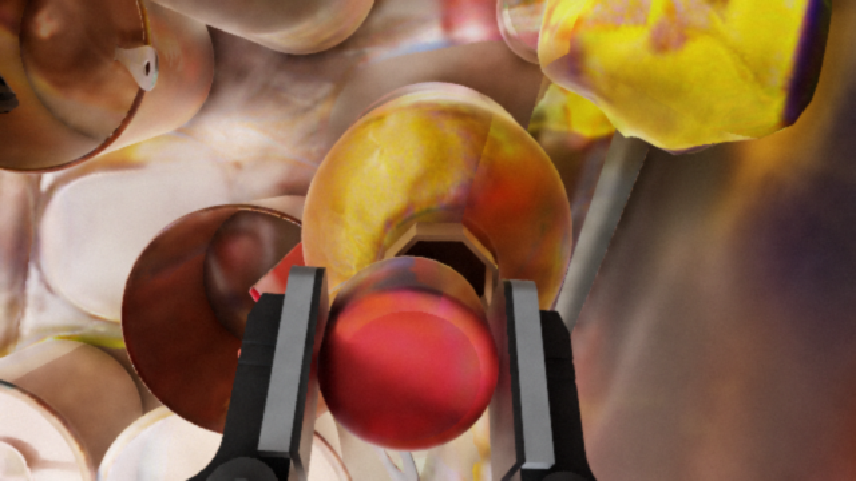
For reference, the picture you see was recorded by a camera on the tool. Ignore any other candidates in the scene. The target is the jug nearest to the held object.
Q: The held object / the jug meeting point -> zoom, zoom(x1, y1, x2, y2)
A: zoom(280, 120, 570, 410)
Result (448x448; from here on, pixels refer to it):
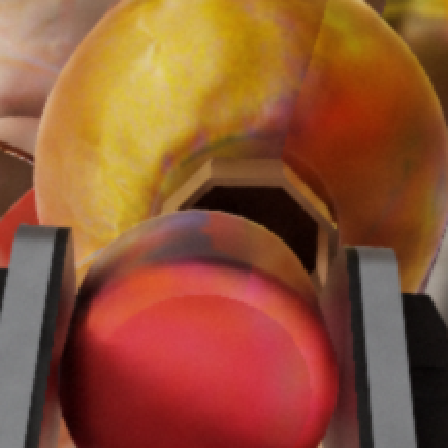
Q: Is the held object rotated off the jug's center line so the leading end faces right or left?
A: Left
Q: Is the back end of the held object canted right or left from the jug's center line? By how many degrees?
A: 4° right
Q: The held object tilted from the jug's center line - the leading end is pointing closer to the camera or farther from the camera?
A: Closer
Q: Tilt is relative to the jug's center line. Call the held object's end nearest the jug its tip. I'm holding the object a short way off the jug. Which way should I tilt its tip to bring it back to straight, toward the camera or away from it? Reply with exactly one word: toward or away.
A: away
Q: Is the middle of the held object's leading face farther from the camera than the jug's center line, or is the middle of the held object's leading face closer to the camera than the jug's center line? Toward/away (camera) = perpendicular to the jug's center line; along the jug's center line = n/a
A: Farther
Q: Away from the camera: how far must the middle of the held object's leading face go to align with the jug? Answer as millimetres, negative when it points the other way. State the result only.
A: -5.6
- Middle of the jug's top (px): [247, 265]
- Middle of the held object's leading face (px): [196, 323]
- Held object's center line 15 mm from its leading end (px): [199, 371]
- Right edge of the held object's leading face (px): [317, 322]
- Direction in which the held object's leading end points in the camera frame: [-0.06, -0.29, 0.96]
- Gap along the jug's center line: 10.8 mm
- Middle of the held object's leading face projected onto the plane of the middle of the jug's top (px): [198, 298]
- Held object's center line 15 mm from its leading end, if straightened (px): [192, 363]
